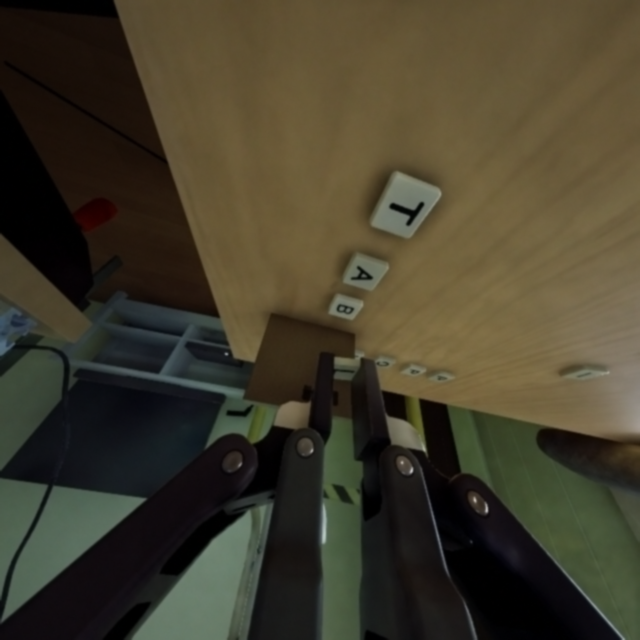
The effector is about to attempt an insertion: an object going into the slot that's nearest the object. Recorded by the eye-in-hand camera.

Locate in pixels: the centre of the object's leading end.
[338, 376]

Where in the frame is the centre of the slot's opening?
[320, 395]

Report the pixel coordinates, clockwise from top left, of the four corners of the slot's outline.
[304, 384], [338, 391], [337, 406], [301, 399]

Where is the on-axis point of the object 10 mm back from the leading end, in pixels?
[342, 368]

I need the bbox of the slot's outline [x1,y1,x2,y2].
[301, 384, 338, 406]

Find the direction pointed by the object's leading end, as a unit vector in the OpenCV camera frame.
[-0.13, 0.61, 0.78]

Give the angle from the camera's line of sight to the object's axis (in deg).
25.1

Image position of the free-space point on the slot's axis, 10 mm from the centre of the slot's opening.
[324, 392]

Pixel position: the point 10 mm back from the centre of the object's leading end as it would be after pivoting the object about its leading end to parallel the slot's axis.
[344, 370]

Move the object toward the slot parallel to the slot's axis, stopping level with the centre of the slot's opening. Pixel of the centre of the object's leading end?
[325, 386]

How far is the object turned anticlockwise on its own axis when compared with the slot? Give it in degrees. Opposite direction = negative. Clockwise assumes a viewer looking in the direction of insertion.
3.8

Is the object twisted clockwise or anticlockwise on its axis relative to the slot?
anticlockwise

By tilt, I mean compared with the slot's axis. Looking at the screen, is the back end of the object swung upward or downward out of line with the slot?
upward

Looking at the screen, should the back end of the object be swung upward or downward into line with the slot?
downward

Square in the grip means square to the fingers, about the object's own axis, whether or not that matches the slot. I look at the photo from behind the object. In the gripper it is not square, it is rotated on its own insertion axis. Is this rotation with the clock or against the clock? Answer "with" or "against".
against

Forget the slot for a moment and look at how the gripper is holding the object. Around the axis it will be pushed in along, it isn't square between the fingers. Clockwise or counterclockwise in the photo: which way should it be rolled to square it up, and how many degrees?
clockwise, 5.3 degrees

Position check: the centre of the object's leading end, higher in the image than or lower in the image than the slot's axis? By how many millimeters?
6 mm higher

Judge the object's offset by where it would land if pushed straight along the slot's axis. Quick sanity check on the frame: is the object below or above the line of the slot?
Above

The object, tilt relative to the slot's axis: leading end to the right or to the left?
right

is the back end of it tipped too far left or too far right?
left
